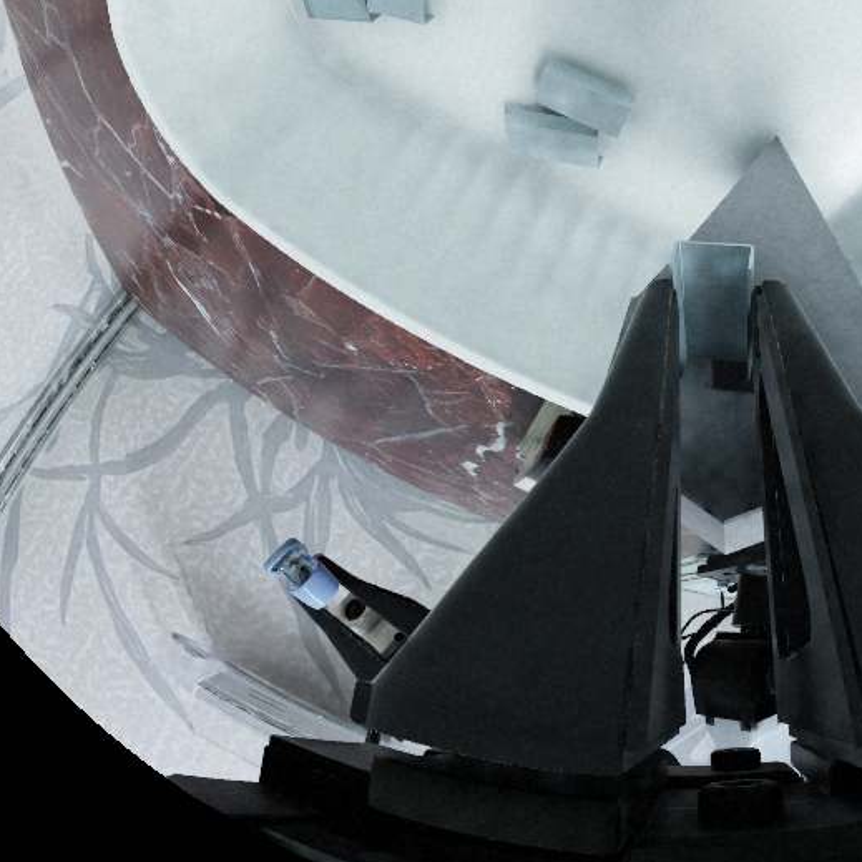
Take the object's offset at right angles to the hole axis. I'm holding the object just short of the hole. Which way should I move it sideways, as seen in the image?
Right.
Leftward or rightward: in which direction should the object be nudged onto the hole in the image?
Rightward
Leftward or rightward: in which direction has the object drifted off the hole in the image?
Leftward
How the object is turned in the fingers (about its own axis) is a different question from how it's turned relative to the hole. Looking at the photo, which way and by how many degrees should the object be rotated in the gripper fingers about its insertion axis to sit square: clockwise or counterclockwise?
counterclockwise, 10°
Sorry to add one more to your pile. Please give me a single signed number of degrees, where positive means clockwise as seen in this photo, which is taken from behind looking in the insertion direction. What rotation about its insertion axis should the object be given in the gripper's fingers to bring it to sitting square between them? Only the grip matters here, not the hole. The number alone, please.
-10
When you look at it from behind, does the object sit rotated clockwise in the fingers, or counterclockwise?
clockwise
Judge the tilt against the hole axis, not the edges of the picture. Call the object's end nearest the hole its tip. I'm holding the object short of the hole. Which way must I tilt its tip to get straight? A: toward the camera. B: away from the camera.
B
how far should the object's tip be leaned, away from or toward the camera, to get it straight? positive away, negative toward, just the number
+10°
